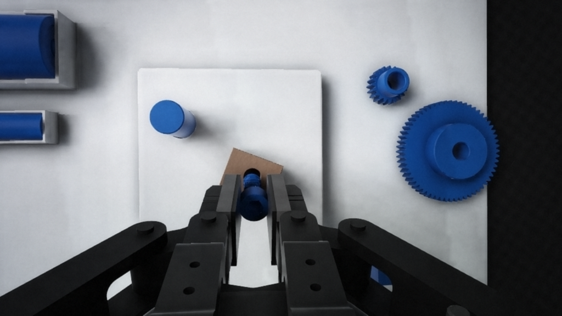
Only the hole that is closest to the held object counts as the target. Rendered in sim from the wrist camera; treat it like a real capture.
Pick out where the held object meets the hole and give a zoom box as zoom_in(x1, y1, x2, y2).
zoom_in(200, 130, 300, 230)
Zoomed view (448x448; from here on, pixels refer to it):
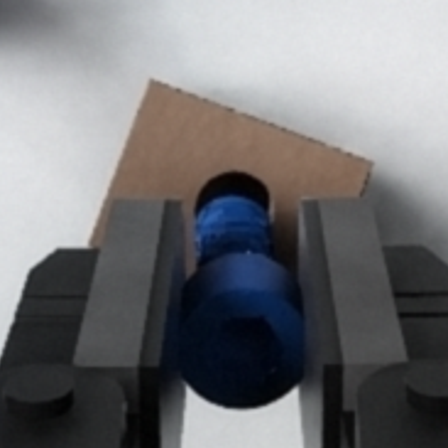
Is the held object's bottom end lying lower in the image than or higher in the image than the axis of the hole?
Lower
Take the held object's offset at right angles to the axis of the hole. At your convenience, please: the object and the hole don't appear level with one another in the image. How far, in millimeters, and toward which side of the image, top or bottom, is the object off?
Toward the bottom, 1.7 mm
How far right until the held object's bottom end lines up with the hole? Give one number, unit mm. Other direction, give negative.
0.2
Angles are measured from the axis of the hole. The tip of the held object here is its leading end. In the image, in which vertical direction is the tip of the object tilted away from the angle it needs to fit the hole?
Up
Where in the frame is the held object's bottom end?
(233, 228)
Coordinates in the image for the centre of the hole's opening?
(234, 211)
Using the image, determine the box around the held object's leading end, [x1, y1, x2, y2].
[194, 193, 271, 263]
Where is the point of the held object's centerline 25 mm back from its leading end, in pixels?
(242, 335)
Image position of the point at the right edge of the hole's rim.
(274, 210)
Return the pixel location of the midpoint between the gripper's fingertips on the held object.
(243, 319)
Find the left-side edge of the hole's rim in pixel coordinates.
(194, 211)
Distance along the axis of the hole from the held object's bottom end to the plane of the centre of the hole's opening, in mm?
Can't tell exactly when looking along the axis: roughly 0 to 14 mm. A look from the side would settle it.
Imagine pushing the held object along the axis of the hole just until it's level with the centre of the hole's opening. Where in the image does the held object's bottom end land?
(232, 226)
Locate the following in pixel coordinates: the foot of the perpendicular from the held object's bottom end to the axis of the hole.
(234, 213)
